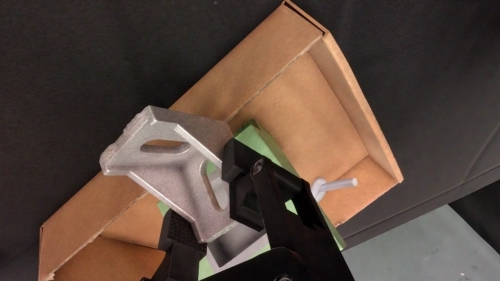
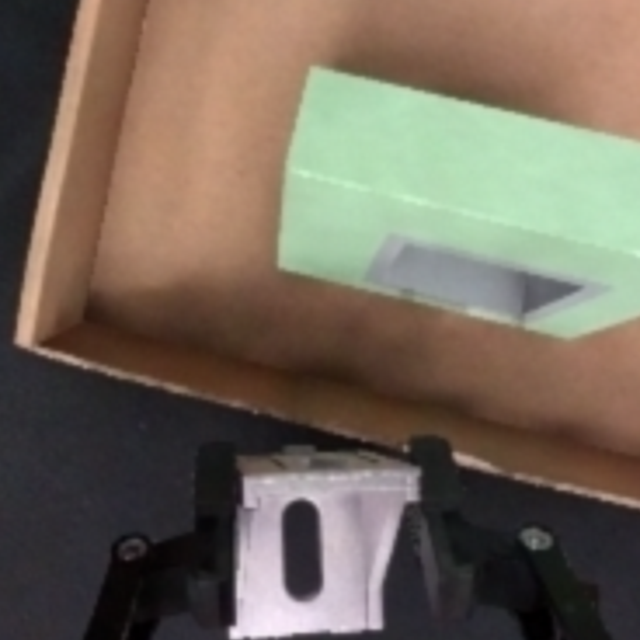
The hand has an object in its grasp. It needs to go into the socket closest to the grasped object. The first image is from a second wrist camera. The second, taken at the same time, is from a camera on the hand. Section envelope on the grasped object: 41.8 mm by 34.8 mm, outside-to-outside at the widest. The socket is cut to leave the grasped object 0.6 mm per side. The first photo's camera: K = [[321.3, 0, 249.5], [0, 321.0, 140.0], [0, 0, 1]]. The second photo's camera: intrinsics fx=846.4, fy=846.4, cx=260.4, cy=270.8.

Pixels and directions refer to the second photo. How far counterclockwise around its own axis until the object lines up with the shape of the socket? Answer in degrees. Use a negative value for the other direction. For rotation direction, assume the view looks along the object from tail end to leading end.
8
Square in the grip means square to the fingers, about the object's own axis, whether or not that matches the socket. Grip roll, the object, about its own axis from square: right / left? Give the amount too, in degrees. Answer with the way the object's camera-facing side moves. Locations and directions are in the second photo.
right, 9 degrees
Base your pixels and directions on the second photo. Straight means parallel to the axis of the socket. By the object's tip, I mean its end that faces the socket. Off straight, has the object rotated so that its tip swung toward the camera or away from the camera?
Toward the camera
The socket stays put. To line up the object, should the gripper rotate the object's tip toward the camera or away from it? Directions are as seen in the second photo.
Rotate the tip 6° away from the camera.
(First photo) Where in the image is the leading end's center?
(220, 179)
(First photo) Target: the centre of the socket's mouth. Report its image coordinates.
(224, 216)
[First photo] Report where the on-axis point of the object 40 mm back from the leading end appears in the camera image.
(139, 180)
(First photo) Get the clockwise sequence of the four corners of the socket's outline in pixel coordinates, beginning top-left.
(184, 204), (228, 167), (270, 230), (219, 268)
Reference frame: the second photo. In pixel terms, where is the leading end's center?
(311, 451)
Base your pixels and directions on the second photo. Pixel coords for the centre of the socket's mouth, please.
(469, 284)
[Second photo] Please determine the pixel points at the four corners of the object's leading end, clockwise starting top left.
(281, 445), (313, 444), (348, 457), (309, 459)
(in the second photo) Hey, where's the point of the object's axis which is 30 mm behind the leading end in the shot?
(317, 597)
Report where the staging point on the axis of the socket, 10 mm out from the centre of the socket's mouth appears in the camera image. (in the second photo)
(460, 328)
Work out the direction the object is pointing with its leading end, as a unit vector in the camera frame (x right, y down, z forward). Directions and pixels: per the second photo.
[-0.03, -0.99, 0.12]
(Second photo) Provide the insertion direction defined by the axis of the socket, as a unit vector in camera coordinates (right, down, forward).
[0.24, -0.95, 0.19]
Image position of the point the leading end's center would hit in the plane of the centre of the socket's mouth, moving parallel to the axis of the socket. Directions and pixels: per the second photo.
(356, 258)
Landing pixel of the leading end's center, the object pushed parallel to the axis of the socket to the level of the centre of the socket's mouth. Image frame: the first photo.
(257, 186)
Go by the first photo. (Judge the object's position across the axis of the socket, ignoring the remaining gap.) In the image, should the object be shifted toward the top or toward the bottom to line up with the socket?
Toward the bottom
